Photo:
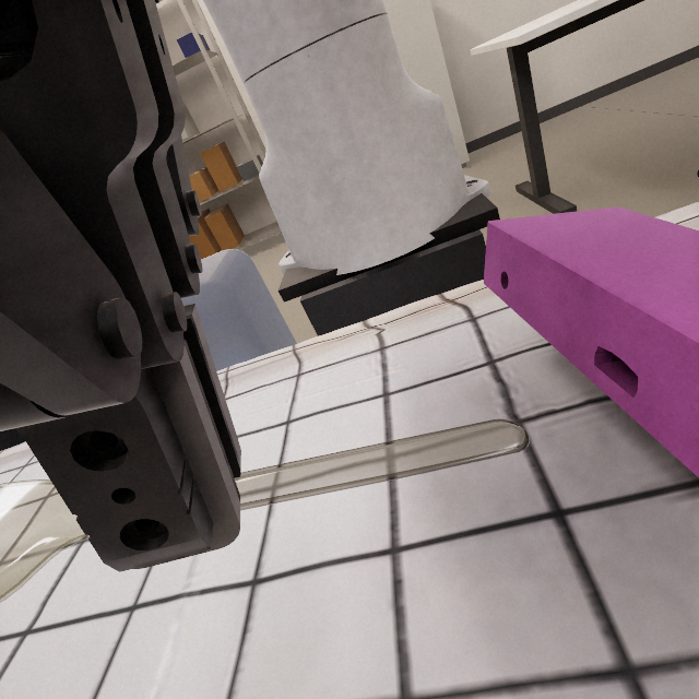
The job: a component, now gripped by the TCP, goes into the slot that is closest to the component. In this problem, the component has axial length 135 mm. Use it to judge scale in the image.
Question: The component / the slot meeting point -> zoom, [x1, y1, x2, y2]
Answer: [260, 220, 680, 640]
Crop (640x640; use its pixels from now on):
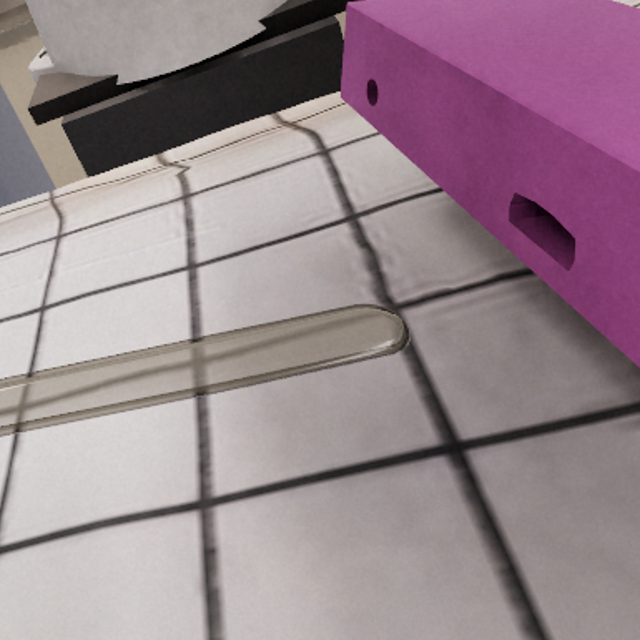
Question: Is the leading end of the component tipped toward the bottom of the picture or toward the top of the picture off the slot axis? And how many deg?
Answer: 4.0 degrees up
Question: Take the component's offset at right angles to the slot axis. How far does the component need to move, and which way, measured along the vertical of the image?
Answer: 10 mm toward the top
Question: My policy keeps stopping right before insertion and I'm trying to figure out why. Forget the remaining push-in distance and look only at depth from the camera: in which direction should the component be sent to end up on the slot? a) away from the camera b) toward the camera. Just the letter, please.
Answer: a
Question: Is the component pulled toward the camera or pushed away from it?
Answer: pulled
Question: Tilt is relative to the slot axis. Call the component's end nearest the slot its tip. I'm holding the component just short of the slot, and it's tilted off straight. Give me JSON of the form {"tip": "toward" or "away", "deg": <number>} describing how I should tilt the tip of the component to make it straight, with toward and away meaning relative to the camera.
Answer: {"tip": "toward", "deg": 4.0}
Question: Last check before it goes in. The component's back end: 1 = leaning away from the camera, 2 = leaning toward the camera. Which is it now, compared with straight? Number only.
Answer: 2
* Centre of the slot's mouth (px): [540, 227]
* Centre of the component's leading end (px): [404, 321]
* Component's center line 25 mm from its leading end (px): [232, 359]
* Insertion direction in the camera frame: [0.99, -0.12, 0.07]
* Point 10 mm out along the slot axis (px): [474, 236]
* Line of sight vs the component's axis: 63.0 degrees
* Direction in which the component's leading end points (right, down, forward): [0.97, -0.18, 0.14]
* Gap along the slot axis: 2.3 cm
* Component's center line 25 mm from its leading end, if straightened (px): [227, 345]
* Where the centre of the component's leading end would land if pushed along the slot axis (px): [561, 299]
